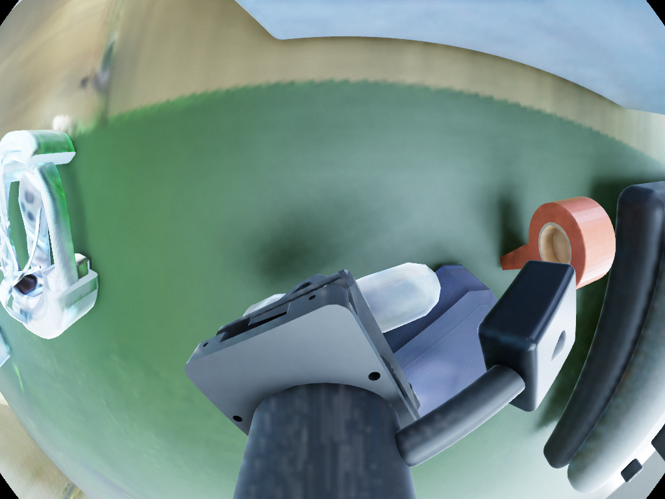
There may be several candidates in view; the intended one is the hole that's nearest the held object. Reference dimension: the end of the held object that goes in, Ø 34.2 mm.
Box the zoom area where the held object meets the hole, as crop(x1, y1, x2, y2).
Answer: crop(310, 50, 660, 400)
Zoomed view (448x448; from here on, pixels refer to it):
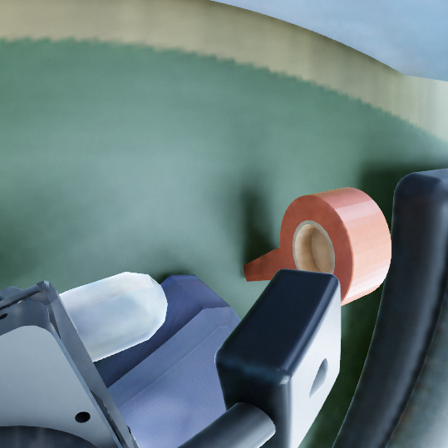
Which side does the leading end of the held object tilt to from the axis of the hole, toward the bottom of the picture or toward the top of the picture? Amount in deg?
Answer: 8° up
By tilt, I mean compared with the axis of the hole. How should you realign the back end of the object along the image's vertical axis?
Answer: Tilt it up
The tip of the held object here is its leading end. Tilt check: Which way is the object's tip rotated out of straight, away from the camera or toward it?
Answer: The tip is rotated 10° toward the camera.
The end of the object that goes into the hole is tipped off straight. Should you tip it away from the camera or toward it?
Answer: away
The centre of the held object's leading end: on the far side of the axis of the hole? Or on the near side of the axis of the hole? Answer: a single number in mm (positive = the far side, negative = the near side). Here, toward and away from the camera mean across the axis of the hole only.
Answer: -5
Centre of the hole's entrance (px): [312, 254]
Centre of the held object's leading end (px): [163, 295]
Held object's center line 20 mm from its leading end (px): [125, 309]
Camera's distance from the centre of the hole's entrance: 22.8 cm
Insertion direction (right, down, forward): [0.98, -0.20, -0.06]
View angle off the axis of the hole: 49°
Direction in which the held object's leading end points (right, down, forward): [0.91, -0.35, -0.20]
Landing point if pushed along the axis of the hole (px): [317, 252]
